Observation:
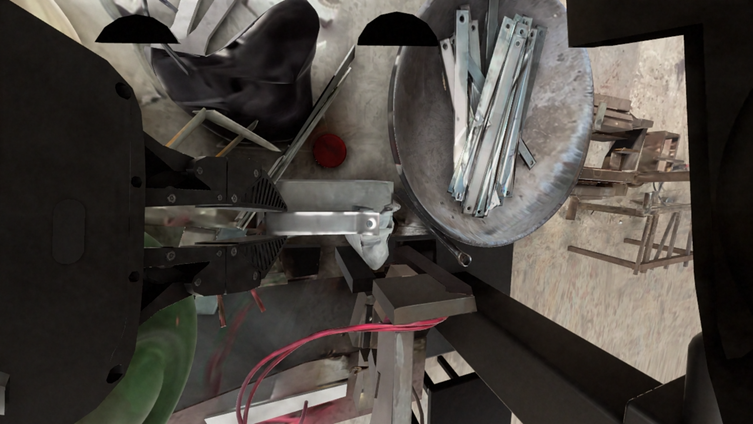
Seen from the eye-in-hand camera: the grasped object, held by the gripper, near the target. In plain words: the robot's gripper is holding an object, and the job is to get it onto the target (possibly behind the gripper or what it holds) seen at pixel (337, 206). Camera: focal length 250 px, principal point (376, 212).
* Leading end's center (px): (319, 219)
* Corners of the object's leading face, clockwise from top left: (269, 209), (363, 210), (363, 227), (269, 229)
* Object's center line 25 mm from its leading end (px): (323, 220)
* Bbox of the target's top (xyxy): [273, 180, 393, 234]
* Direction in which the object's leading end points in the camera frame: [-0.35, -0.04, 0.94]
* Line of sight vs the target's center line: 12.0°
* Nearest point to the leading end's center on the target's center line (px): (339, 207)
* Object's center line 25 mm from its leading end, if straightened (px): (321, 223)
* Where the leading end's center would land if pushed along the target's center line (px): (318, 217)
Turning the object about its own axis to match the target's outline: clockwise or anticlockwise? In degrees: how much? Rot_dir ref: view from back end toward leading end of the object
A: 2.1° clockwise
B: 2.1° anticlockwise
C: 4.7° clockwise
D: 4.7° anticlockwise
B
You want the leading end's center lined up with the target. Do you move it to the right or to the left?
Right
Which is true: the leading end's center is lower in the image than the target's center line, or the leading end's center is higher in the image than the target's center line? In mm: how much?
11 mm lower
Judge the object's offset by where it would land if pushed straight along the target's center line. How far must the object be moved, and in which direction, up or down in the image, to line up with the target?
11 mm up
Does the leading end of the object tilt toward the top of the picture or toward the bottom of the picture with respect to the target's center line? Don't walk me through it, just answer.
Down
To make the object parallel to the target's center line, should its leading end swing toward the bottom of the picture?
No
